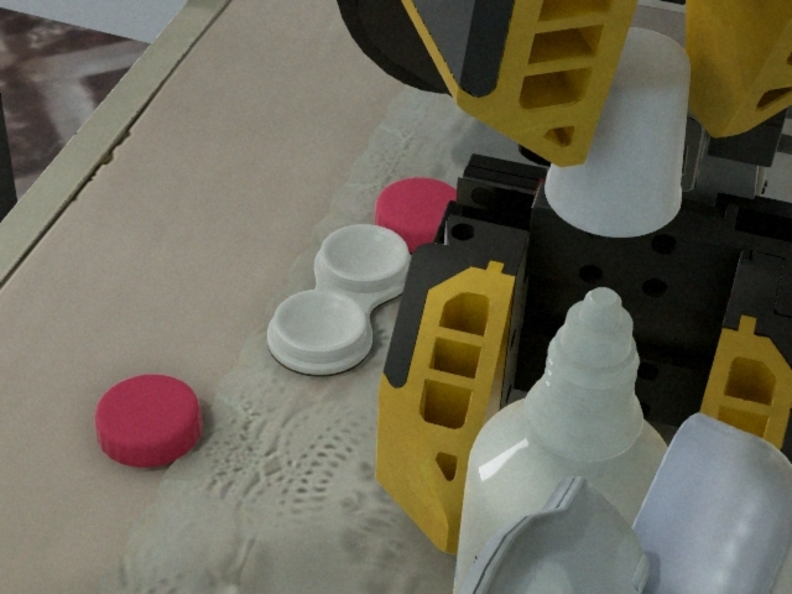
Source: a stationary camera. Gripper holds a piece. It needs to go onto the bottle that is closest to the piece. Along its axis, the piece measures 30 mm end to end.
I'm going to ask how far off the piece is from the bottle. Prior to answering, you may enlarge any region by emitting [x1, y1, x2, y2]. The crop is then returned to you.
[450, 50, 760, 360]
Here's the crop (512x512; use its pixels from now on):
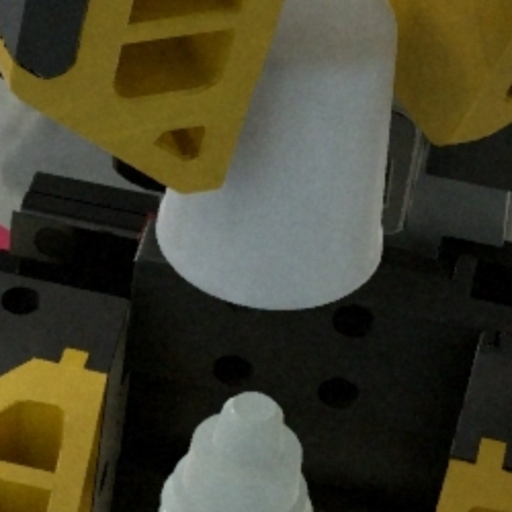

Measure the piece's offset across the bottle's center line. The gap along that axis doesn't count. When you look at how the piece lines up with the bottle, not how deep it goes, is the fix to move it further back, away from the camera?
No
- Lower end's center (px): [268, 240]
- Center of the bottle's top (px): [254, 406]
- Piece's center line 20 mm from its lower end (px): [289, 91]
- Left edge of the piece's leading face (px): [156, 224]
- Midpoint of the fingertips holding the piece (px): [298, 132]
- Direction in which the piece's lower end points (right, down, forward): [-0.03, 0.74, 0.67]
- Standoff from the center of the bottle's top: 22 mm
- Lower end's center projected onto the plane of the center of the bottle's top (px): [245, 389]
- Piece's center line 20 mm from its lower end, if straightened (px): [290, 91]
